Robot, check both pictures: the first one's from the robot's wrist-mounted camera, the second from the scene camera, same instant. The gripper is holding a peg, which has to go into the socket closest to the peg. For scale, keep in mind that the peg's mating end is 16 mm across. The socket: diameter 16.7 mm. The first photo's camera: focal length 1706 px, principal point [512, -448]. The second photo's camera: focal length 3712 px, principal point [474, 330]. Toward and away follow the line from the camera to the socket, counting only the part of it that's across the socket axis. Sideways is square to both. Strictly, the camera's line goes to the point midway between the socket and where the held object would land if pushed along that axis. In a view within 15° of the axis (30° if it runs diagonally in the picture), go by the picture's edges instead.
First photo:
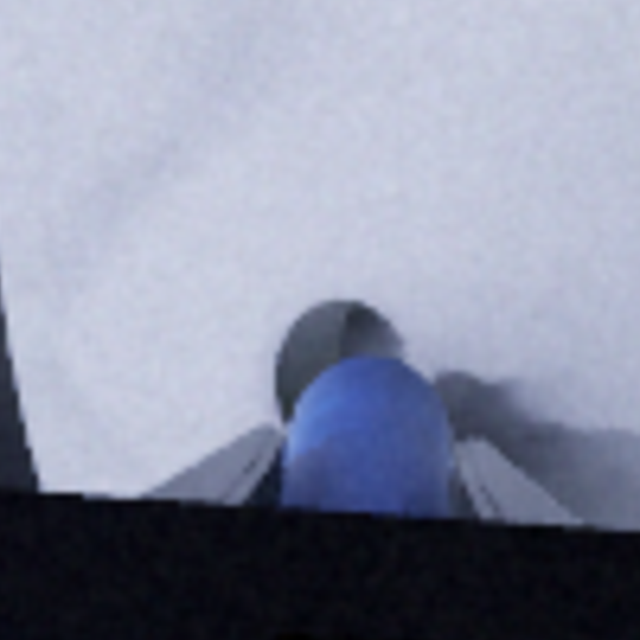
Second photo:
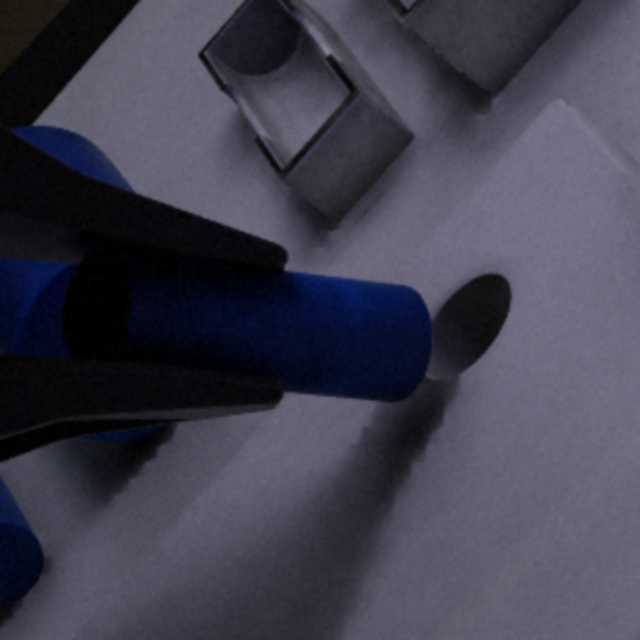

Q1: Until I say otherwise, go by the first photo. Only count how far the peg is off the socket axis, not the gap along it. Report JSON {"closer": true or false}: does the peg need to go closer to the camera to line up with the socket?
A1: {"closer": false}
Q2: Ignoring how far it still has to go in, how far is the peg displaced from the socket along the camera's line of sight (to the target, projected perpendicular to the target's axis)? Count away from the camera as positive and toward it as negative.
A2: -5 mm
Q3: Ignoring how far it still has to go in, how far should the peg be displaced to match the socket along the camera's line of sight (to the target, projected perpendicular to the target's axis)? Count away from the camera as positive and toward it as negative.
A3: +5 mm
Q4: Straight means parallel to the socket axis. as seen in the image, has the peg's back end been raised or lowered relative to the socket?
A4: it's been lowered.
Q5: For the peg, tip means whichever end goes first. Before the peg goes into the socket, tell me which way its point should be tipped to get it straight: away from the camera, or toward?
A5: Toward
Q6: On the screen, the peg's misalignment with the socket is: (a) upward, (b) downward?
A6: (b) downward
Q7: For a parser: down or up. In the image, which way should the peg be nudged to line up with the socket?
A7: up
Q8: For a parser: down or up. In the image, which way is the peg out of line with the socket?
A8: down
